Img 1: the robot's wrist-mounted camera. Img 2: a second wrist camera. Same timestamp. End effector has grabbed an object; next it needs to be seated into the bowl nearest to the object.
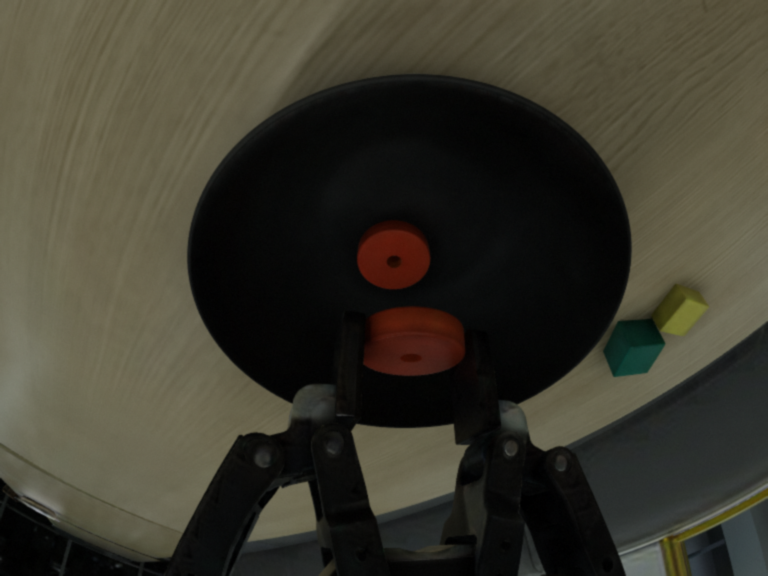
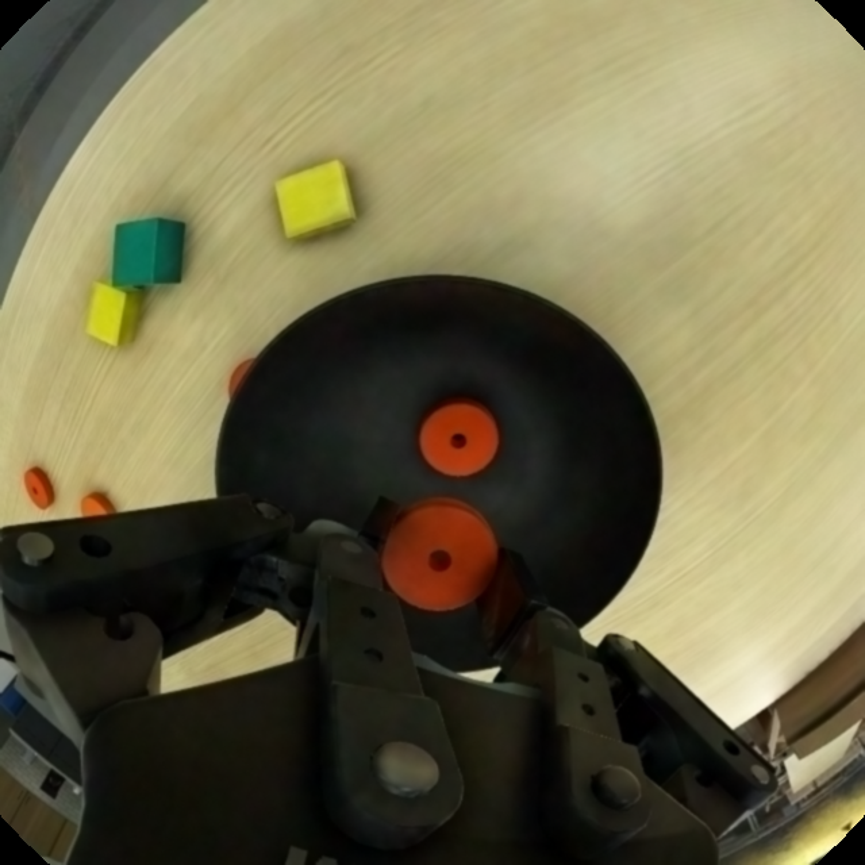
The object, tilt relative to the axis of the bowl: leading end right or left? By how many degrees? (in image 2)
left, 2.4°
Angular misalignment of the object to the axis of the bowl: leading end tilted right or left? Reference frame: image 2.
left
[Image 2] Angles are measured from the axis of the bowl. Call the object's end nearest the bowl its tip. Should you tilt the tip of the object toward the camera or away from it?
toward
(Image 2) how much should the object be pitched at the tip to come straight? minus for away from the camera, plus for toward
+15.9°
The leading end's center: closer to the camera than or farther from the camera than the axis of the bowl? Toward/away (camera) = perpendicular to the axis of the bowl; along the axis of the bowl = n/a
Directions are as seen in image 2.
farther
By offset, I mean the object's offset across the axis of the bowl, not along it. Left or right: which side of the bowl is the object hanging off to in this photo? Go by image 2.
right
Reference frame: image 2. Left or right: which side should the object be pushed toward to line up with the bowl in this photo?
left
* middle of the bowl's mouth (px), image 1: (412, 317)
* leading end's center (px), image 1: (410, 331)
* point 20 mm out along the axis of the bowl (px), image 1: (414, 359)
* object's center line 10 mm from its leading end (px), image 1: (411, 357)
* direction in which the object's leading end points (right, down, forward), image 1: [0.02, -0.84, 0.54]
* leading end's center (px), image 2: (438, 549)
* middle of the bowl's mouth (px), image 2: (437, 532)
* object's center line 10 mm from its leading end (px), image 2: (439, 560)
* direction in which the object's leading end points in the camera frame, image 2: [-0.02, -0.06, 1.00]
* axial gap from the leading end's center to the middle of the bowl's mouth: 8.2 mm
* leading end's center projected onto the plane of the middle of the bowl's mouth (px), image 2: (438, 535)
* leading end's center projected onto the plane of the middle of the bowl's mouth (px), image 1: (410, 314)
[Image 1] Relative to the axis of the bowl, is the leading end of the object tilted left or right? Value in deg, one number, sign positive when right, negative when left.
1.3
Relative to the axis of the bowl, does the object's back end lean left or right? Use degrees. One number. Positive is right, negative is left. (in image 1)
-1.3
